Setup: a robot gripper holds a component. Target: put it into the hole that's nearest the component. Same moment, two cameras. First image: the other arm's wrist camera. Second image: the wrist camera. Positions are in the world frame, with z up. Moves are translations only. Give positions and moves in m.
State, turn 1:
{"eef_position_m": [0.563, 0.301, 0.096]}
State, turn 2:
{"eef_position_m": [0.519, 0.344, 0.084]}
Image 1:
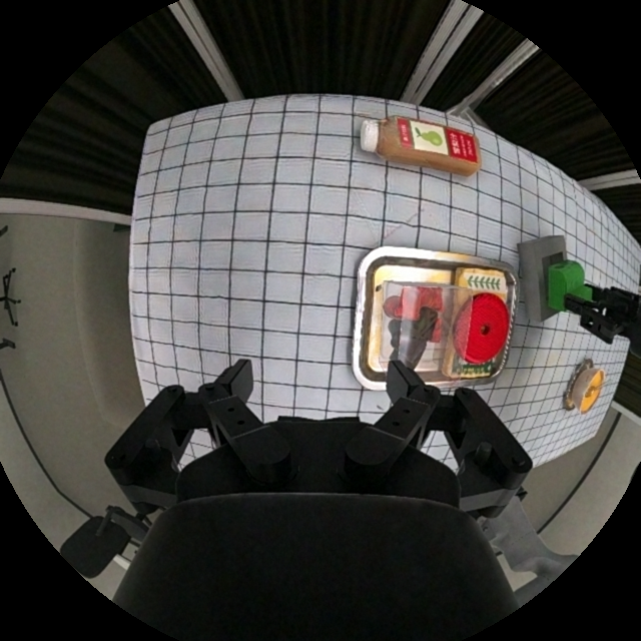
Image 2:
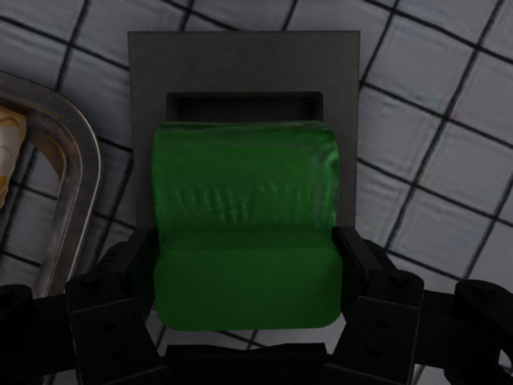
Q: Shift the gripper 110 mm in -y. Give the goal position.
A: [0.519, 0.234, 0.084]
